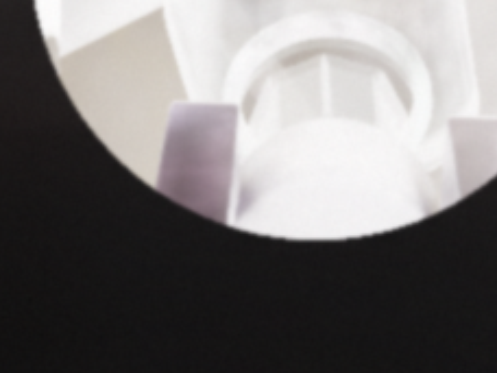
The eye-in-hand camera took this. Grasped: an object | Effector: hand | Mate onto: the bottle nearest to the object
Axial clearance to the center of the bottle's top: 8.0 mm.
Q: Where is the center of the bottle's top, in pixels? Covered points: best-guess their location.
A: [331, 176]

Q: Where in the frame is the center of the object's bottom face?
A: [331, 220]

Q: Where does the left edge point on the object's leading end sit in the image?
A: [223, 226]

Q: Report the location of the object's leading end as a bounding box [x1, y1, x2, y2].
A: [223, 117, 439, 320]

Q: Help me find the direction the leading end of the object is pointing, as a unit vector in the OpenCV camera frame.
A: [0.00, -0.35, 0.94]

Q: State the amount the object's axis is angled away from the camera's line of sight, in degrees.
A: 20.8

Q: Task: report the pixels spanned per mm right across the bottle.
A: 9.1

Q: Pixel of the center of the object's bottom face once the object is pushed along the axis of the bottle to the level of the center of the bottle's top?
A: [329, 174]

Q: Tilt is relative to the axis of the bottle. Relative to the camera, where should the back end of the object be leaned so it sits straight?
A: Away from the camera

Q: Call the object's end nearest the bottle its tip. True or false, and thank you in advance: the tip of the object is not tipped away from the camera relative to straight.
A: False
